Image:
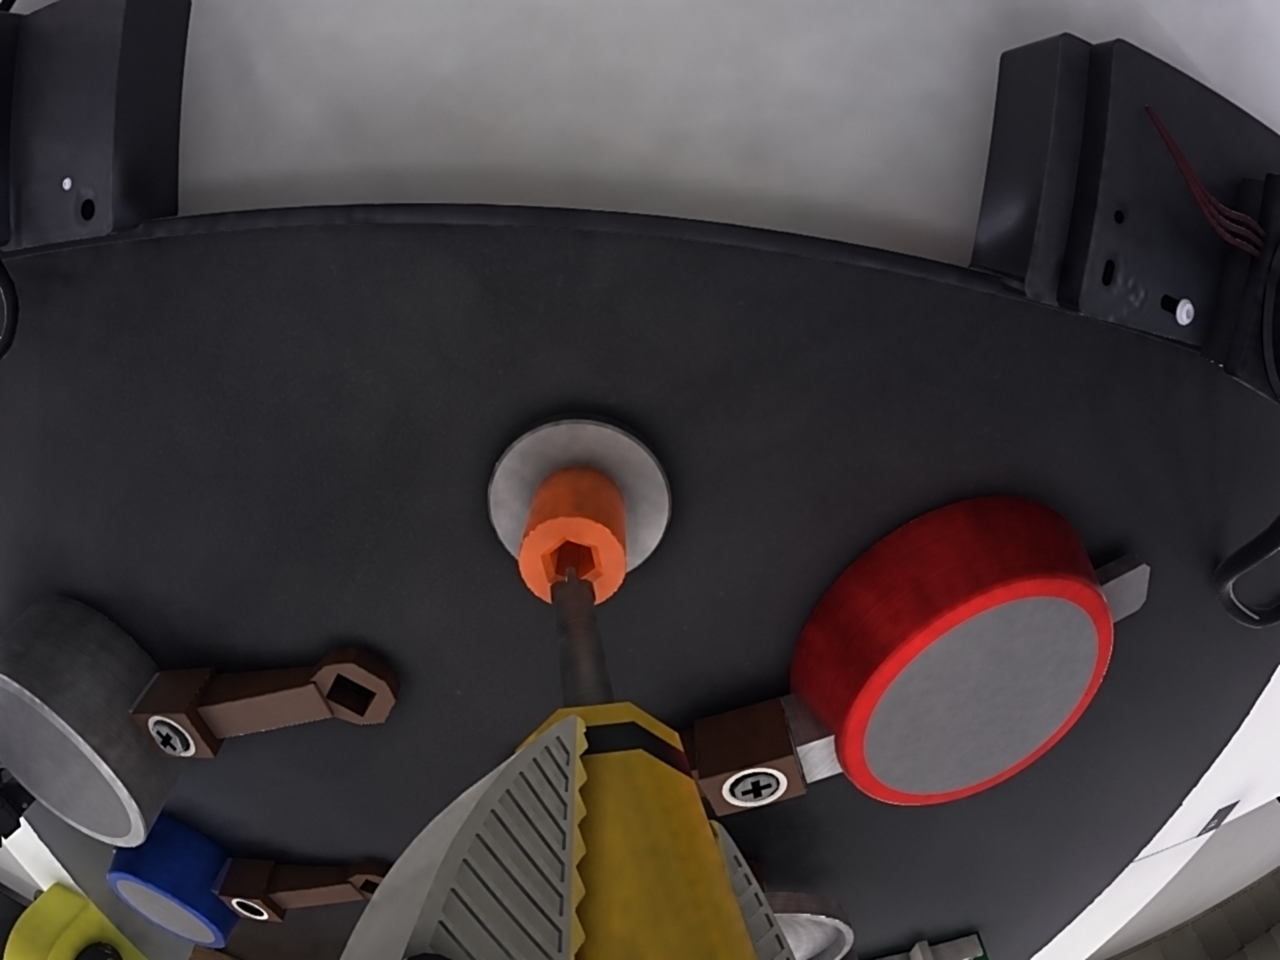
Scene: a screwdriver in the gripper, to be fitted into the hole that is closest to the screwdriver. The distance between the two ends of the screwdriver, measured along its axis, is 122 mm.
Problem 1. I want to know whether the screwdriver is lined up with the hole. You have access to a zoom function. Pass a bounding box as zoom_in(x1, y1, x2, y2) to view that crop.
zoom_in(510, 480, 690, 660)
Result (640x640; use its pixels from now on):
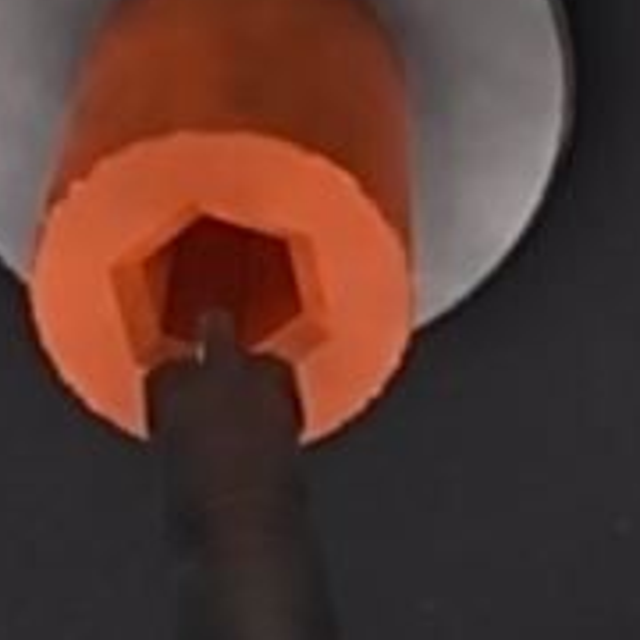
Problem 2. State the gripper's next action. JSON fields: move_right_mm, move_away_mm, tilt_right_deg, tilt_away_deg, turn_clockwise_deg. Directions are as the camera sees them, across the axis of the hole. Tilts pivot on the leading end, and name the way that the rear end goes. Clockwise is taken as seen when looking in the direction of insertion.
{"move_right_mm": -0.3, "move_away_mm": 2.2, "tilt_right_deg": -6, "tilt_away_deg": 9, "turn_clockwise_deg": 0}
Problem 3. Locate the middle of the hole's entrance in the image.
[220, 301]
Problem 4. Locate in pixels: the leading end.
[217, 366]
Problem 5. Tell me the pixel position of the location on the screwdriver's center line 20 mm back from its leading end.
[237, 510]
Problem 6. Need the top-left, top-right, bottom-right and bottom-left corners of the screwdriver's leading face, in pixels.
[211, 294], [295, 359], [223, 435], [138, 372]
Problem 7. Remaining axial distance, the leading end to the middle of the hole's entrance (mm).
12 mm
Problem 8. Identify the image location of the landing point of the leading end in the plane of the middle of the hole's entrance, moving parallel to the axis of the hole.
[227, 276]
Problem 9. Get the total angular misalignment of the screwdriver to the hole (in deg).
11
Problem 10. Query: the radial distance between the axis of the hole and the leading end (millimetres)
2
